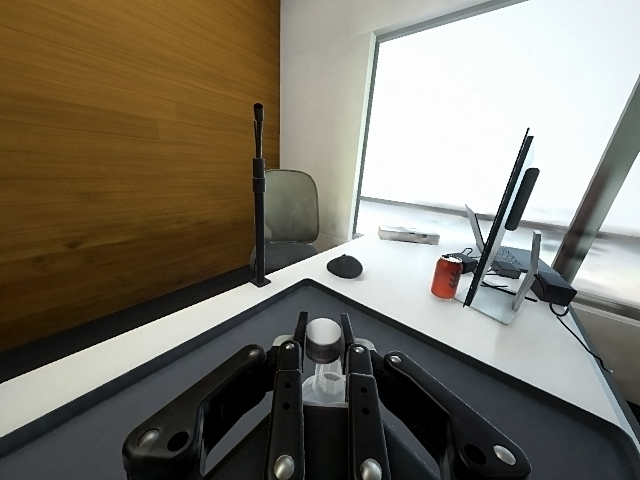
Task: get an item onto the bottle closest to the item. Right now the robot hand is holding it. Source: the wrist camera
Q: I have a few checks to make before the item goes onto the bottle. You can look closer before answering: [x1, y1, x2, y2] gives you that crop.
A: [260, 310, 370, 420]
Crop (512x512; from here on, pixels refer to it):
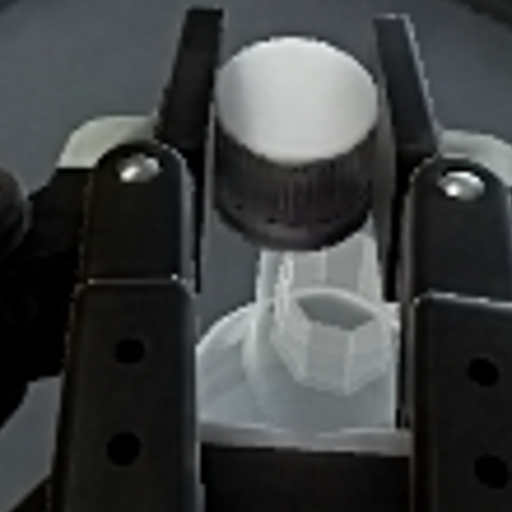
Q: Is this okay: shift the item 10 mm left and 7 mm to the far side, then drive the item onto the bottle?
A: No. That move goes the wrong way. Move the item 10 mm right and 7 mm to the far side. Then slide it straight on.
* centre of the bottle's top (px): (338,279)
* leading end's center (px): (290,177)
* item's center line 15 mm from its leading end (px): (295,100)
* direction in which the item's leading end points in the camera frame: [-0.05, 0.94, 0.34]
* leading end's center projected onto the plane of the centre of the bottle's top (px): (278,310)
